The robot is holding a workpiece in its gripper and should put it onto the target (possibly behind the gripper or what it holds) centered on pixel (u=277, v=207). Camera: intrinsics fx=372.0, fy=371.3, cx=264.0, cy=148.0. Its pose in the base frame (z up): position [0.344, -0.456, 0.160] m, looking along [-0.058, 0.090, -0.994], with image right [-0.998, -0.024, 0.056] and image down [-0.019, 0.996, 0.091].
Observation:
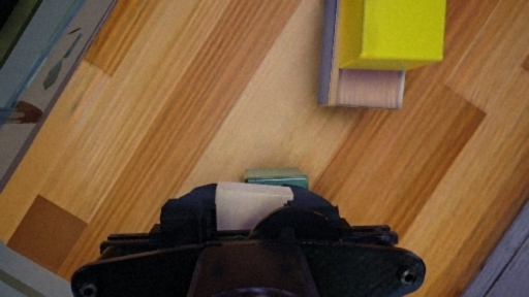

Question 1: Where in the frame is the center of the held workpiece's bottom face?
(250, 217)
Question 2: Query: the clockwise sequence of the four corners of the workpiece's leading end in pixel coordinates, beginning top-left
(218, 179), (290, 186), (282, 255), (211, 249)
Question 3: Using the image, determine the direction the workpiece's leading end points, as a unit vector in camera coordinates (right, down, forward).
[-0.05, -0.08, 1.00]
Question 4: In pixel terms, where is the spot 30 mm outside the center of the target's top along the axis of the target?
(284, 226)
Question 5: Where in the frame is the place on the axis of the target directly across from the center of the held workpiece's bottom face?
(282, 219)
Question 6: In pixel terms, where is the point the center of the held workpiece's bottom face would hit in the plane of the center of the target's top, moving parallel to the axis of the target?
(250, 206)
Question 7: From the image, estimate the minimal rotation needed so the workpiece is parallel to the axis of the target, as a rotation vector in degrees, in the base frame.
[0, -1, 0]
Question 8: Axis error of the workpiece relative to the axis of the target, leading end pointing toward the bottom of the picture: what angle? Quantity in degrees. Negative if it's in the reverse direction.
0
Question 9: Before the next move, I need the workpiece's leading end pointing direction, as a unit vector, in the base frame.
[-0.01, 0.01, -1.00]
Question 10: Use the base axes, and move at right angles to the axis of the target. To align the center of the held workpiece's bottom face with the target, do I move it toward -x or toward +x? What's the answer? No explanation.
-x
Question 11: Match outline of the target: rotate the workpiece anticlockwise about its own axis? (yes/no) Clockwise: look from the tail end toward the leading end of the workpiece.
Yes
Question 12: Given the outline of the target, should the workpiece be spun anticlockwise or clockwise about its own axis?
Anticlockwise
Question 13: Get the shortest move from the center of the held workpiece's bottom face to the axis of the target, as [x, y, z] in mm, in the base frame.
[-13.1, 0.4, 0.0]
